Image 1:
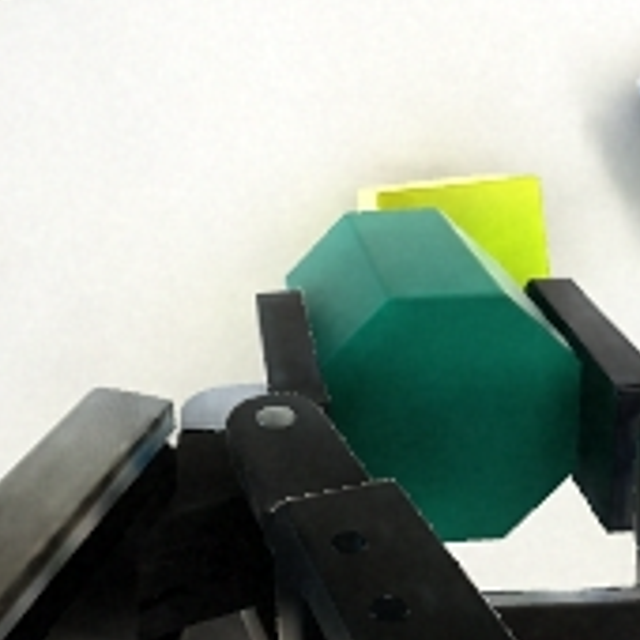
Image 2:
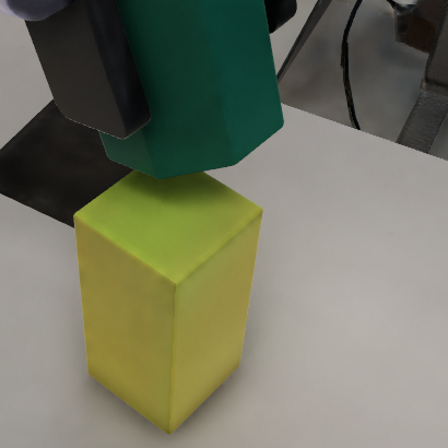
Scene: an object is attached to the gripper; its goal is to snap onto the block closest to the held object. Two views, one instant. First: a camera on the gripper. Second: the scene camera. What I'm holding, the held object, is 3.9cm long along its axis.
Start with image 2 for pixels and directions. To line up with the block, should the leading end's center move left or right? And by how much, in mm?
4.3 mm left

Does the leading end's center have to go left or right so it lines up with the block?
Left

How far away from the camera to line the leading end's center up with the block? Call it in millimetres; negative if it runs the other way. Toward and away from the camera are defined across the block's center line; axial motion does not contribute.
-15.4

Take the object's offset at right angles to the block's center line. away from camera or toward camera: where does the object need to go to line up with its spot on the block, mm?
toward camera, 15.4 mm

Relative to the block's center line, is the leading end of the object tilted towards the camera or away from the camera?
Towards

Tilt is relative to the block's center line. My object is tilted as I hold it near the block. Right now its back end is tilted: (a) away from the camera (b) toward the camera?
a

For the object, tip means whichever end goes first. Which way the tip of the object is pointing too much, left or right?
It points too much to the right.

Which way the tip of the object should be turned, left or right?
It should be turned to the left.
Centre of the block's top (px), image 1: [465, 263]
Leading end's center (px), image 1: [393, 312]
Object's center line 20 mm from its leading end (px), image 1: [418, 362]
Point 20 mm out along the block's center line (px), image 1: [485, 273]
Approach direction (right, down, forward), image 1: [0.10, -0.01, 0.99]
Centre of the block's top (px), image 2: [169, 210]
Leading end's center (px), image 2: [193, 123]
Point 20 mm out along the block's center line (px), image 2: [171, 136]
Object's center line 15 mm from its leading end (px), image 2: [177, 61]
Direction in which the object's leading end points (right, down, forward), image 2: [0.20, 0.69, 0.69]
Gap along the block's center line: 10.9 mm
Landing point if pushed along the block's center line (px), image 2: [191, 162]
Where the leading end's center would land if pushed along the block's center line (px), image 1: [387, 305]
